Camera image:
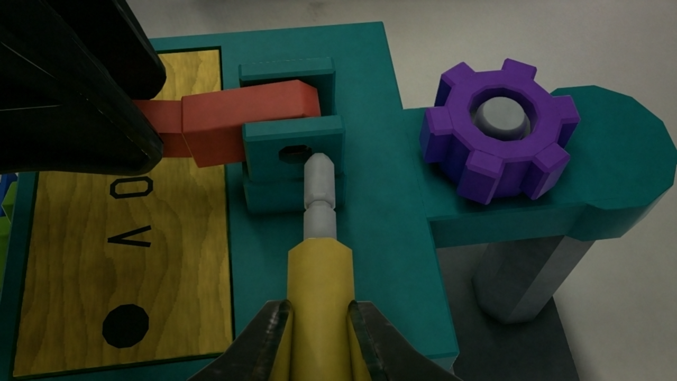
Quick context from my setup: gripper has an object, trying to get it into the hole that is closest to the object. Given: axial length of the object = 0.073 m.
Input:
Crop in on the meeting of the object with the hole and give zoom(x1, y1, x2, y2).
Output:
zoom(220, 60, 430, 270)
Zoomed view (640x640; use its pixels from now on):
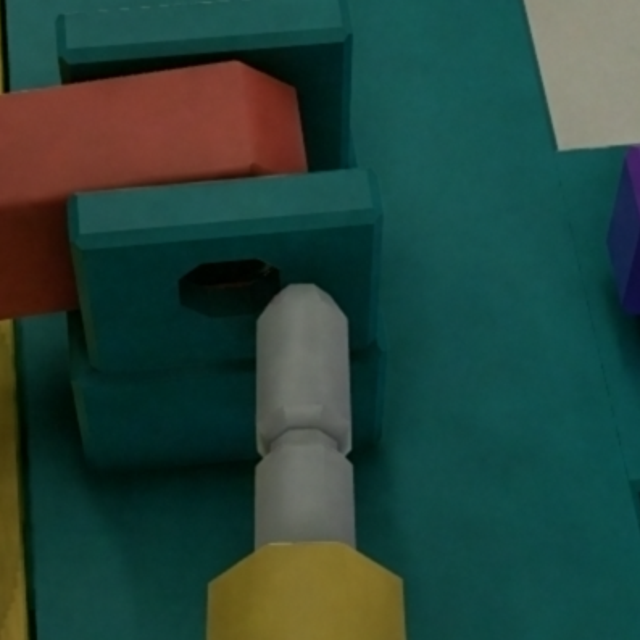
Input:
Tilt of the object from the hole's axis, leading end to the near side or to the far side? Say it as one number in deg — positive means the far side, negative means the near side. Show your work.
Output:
If it were straight, the object would be seen about 56° from end-on
It's seen about 43° from end-on
Its back end leans 56 - 43 = 13° to the near side, so its leading end points to the far side
So: 13
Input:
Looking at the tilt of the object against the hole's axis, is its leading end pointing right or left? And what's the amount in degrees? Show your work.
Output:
Leading end at (302,302)
30 mm back along its center line: (305,559)
If it were straight, that would be at (338,601)
The difference has a component of 28.8 px left
At about 12.28 px/mm, that's 28.8 / 12.28 = 2.3 mm
Its back end leans asin(2.3 / 30) = 4° that way, so its leading end points right
So: Right, 4°
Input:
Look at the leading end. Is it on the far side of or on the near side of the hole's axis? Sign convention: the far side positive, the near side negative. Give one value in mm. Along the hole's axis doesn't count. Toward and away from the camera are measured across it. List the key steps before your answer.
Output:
Leading end at (302,302), hole at (232,299)
Gap along the axis ≈ 3.7 mm
Pushed straight in, it lands at (298,269)
Its miss has a component of 22.6 px to the near side
Scale that way ≈ 6.16 px/mm
Offset = 22.6 / 6.16 = 3.7 mm
So: -3.7
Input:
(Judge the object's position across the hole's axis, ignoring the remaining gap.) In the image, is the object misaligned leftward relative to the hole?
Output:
No
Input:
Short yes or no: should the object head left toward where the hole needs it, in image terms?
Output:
Yes
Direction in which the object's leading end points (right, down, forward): [-0.03, -0.72, 0.69]
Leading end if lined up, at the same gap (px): (235,332)
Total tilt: 14°
